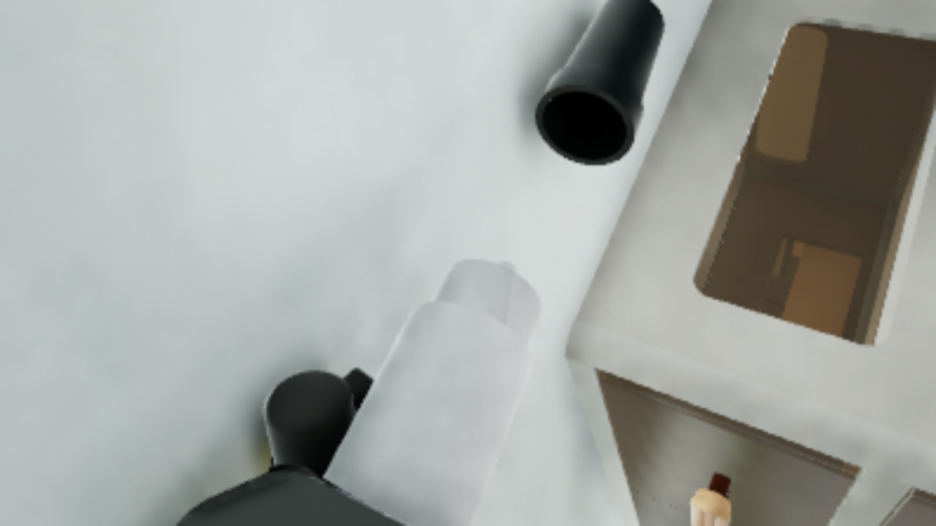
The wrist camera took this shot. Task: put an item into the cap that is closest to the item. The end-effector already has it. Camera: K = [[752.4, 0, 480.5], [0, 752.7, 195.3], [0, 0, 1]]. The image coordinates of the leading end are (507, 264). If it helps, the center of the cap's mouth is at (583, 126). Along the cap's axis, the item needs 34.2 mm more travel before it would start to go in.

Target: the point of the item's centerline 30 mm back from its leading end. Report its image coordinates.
(409, 480)
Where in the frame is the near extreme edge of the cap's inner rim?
(598, 96)
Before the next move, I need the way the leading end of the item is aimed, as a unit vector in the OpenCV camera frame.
[0.36, -0.68, 0.64]
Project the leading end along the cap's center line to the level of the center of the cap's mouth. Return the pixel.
(582, 103)
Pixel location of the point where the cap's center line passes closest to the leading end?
(511, 287)
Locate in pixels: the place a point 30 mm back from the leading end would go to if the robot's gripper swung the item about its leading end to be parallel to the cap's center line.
(406, 479)
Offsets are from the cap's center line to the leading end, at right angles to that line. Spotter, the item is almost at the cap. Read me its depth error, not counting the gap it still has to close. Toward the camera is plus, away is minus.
+4 mm
